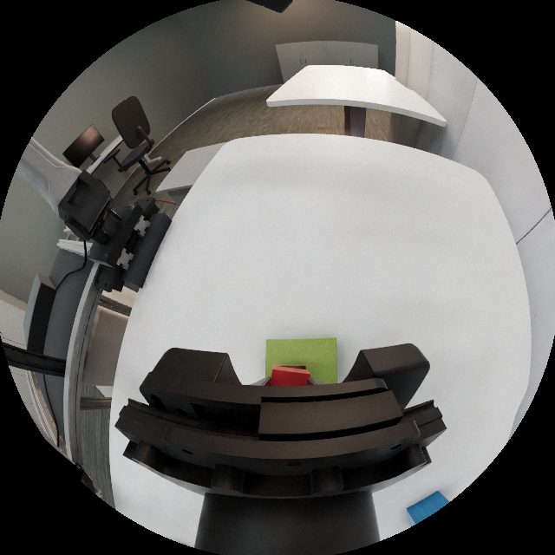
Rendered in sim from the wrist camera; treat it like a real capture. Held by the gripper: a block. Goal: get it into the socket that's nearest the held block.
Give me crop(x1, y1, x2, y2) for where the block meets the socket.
crop(250, 330, 350, 430)
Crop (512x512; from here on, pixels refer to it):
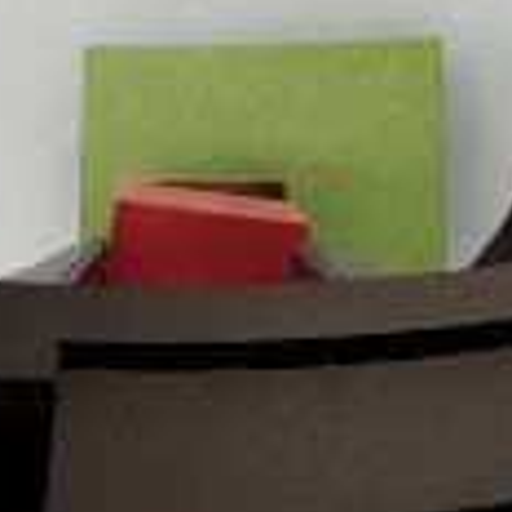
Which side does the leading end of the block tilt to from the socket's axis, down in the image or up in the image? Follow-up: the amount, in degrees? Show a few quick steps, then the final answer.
Leading end at (195, 274)
10 mm back along its center line: (195, 285)
If it were straight, that would be at (186, 282)
The difference has a component of 3.4 px down in the image
At about 5.91 px/mm, that's 3.4 / 5.91 = 0.6 mm
Its rear end leans asin(0.6 / 10) = 3° that way, so its leading end points up in the image
=> up, 3°
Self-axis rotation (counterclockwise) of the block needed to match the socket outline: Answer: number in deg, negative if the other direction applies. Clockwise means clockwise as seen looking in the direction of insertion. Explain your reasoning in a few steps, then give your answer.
Across its leading end, its midline runs from (112, 262) to (278, 283)
Matched to the socket, that would run from (111, 273) to (279, 272)
So it's rolled about 8° clockwise
=> 8
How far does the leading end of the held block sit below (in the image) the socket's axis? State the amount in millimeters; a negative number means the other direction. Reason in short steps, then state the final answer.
Leading end at (195, 274), socket at (203, 264)
Gap along the axis ≈ 11.1 mm
Pushed straight in, it lands at (203, 265)
Its miss has a component of 1.4 px down in the image
Scale that way ≈ 5.28 px/mm
Offset = 1.4 / 5.28 = 0.3 mm
=> 0.3
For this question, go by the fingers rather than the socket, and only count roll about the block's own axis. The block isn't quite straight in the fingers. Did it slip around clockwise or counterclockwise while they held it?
It slipped around clockwise, 8 degrees.
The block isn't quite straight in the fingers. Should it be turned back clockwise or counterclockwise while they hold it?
It should be turned back counterclockwise, 8 degrees.
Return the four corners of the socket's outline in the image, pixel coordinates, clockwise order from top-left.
(123, 180), (285, 181), (284, 346), (120, 341)
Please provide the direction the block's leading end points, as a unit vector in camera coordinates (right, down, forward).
[0.05, 0.34, 0.94]
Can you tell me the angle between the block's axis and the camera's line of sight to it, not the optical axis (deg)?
11°
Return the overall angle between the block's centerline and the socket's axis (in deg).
9°
